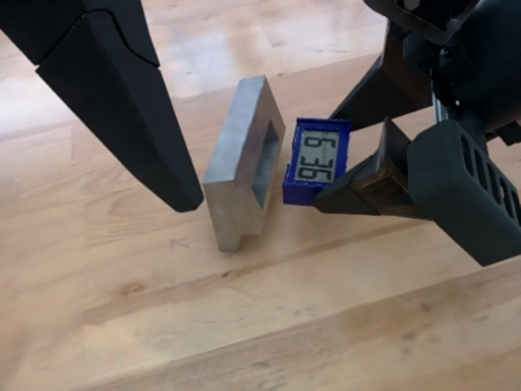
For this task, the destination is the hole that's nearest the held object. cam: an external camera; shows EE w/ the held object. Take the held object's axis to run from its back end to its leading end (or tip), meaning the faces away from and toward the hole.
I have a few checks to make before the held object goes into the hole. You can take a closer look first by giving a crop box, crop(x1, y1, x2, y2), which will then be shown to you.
crop(180, 100, 360, 280)
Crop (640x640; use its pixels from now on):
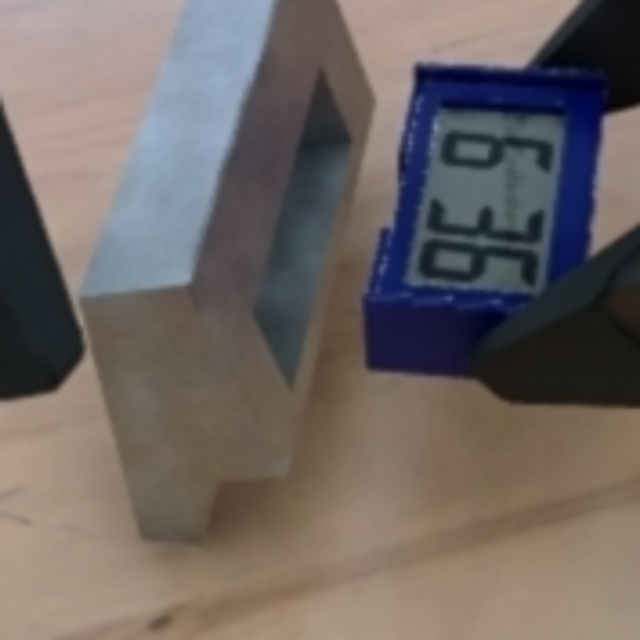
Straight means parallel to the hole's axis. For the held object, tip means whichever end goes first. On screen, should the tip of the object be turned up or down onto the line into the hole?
down
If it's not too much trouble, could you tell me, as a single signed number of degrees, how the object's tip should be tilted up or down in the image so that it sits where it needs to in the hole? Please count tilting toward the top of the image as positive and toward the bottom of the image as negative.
-11°
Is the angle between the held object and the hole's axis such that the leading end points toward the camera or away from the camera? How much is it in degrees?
10 degrees toward
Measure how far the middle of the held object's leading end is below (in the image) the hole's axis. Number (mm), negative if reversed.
-0.3
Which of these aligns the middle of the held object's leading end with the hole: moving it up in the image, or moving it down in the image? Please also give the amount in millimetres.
0.3 mm down
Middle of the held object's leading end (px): (390, 208)
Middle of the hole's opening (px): (307, 221)
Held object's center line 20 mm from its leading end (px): (507, 216)
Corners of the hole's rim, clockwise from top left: (320, 63), (353, 143), (292, 394), (251, 314)
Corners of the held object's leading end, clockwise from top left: (413, 59), (415, 132), (364, 373), (359, 299)
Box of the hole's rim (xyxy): [251, 63, 353, 394]
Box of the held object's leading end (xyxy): [359, 59, 415, 373]
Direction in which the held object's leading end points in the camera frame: [-0.98, -0.08, 0.18]
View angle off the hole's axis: 69 degrees
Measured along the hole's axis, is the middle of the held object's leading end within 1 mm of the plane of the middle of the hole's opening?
No
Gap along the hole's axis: 16.0 mm
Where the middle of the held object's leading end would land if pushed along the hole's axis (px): (303, 219)
